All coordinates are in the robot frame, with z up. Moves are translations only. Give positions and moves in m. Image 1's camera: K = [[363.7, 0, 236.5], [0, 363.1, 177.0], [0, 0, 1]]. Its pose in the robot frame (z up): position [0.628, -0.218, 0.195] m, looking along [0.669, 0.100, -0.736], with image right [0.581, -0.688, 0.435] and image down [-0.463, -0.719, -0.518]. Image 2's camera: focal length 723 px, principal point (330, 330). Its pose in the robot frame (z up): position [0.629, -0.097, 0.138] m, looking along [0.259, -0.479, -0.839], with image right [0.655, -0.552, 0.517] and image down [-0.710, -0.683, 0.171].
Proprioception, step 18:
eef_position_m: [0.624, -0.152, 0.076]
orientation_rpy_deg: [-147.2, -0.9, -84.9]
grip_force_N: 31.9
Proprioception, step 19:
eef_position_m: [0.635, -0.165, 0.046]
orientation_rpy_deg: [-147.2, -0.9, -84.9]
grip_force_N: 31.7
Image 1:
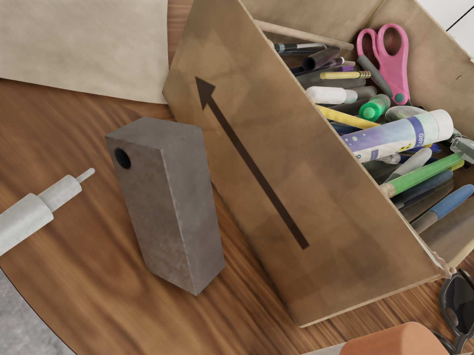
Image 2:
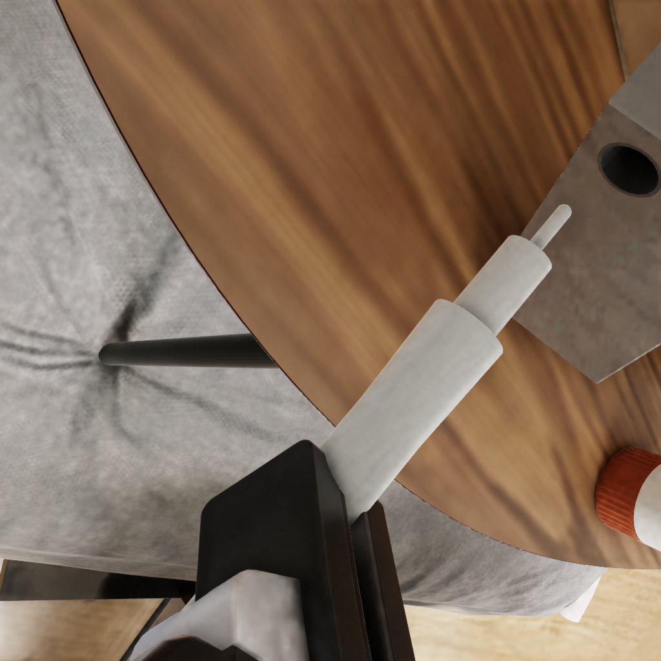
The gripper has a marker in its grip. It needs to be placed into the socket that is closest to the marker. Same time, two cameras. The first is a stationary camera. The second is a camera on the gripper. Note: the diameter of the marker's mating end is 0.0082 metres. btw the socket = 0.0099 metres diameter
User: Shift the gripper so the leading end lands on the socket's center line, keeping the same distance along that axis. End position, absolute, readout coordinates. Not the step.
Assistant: [0.635, -0.168, 0.048]
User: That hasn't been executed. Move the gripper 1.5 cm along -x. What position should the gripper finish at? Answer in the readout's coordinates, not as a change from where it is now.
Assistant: [0.620, -0.165, 0.046]
